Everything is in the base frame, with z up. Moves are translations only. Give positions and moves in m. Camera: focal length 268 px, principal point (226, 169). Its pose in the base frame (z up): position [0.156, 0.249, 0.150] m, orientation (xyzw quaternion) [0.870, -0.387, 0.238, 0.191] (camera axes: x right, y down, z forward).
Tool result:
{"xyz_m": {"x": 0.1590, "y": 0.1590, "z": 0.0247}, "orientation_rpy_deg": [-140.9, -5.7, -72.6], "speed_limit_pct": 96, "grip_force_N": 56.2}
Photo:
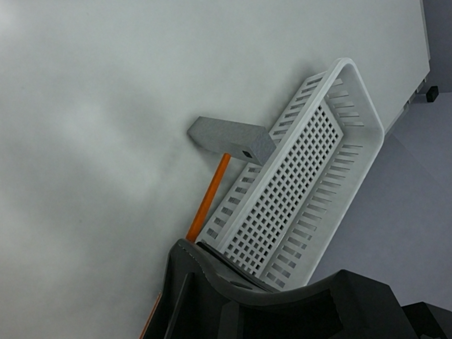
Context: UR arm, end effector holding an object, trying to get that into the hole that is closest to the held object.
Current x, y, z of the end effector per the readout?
{"x": 0.1590, "y": 0.1590, "z": 0.0247}
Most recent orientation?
[-140.9, -5.7, -72.6]
